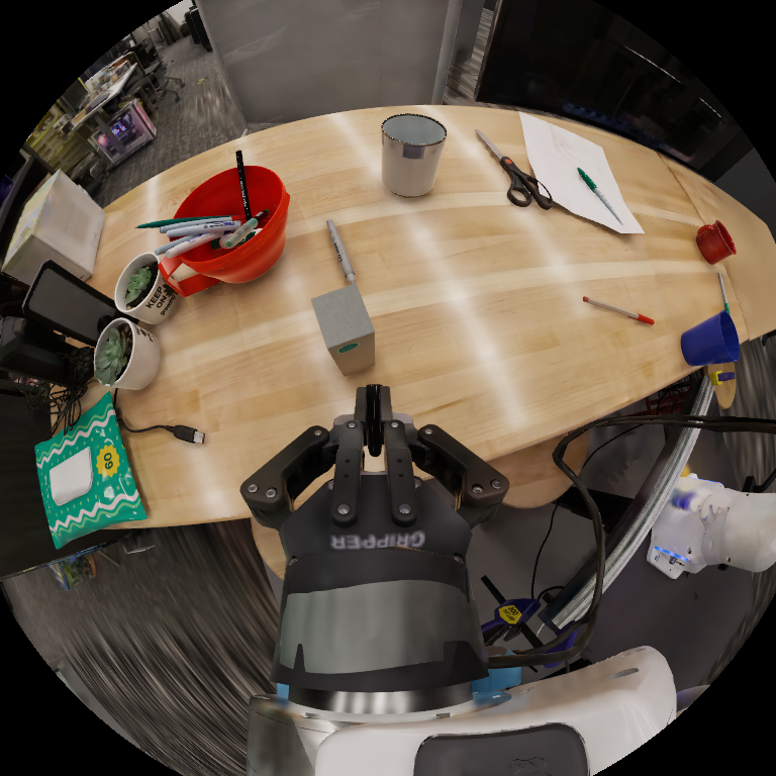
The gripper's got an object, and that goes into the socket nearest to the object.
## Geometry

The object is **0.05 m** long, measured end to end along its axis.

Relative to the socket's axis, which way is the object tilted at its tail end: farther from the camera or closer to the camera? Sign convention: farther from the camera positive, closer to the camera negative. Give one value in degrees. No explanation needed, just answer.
+2

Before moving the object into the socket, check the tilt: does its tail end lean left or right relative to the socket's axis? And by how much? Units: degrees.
Left, 20°

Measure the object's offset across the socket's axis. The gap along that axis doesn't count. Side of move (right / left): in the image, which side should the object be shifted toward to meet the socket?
Left

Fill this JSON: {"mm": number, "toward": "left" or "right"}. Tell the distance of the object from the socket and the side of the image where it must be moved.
{"mm": 8.3, "toward": "left"}

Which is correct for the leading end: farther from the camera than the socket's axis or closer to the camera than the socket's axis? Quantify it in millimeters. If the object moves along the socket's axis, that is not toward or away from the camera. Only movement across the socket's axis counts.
Can't tell exactly from this view: somewhere between 8.0 mm closer and 4.0 mm farther. I'd look again from closer, or from another side.
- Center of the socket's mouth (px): (347, 348)
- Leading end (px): (374, 385)
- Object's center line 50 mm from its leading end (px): (375, 456)
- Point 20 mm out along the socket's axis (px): (357, 373)
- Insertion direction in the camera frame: [-0.35, -0.93, 0.12]
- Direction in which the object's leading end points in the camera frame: [-0.02, -0.99, 0.10]
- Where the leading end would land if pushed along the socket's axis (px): (358, 344)
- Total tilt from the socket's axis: 20°
